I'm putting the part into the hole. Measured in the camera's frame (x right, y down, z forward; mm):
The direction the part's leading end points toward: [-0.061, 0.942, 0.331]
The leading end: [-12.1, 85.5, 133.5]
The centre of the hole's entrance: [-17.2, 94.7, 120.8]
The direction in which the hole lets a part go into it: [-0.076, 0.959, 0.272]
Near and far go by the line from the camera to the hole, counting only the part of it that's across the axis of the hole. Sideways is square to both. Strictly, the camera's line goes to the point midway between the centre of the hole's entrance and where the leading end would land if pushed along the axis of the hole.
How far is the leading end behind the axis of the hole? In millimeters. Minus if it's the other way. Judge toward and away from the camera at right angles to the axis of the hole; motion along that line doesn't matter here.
14.4
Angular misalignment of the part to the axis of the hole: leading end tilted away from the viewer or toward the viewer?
away
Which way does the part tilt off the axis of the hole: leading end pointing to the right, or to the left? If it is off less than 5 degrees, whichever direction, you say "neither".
neither
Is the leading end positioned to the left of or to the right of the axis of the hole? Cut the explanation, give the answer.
right
